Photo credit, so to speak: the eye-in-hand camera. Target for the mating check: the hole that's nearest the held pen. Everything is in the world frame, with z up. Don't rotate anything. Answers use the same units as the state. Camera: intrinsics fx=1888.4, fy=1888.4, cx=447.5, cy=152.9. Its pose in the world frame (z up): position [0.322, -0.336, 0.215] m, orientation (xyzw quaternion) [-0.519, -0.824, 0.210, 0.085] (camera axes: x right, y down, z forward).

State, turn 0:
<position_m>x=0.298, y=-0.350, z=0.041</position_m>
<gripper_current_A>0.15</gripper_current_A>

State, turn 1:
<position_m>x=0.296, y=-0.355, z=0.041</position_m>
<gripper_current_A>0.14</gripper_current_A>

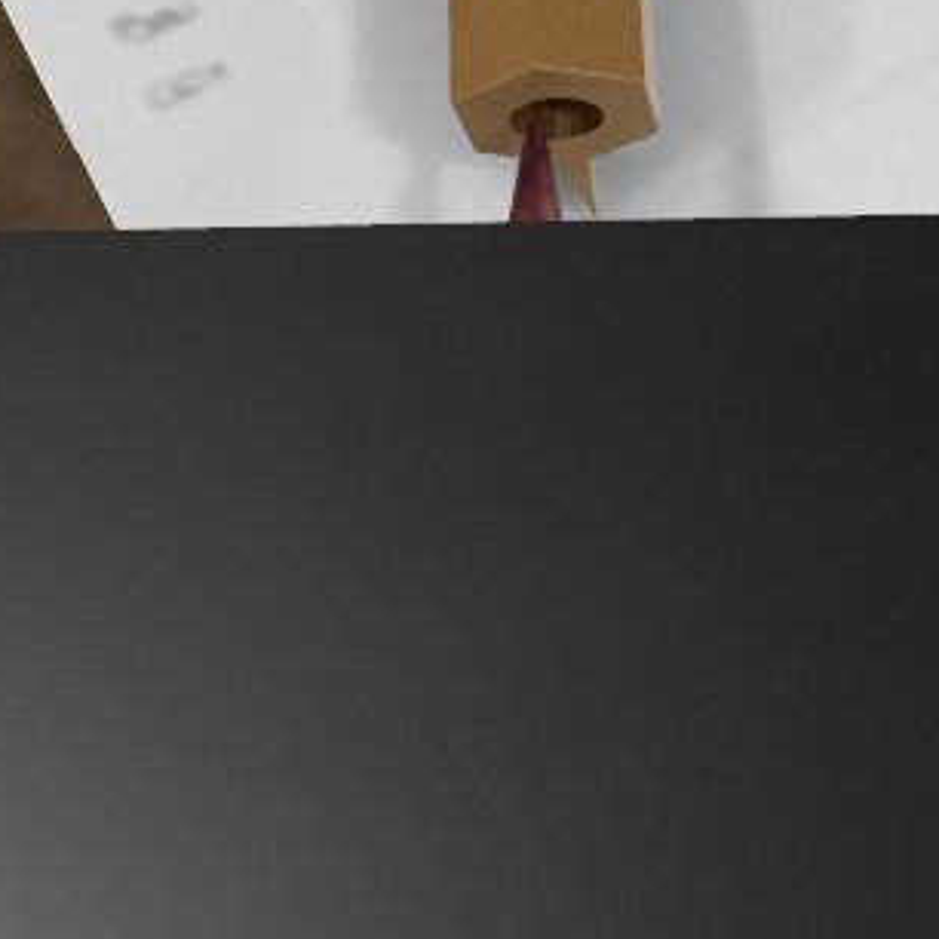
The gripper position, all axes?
x=0.296, y=-0.355, z=0.041

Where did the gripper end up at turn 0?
x=0.298, y=-0.350, z=0.041

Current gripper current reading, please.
0.14 A

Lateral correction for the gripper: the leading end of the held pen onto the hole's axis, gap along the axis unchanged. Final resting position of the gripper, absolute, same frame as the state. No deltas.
x=0.295, y=-0.353, z=0.037
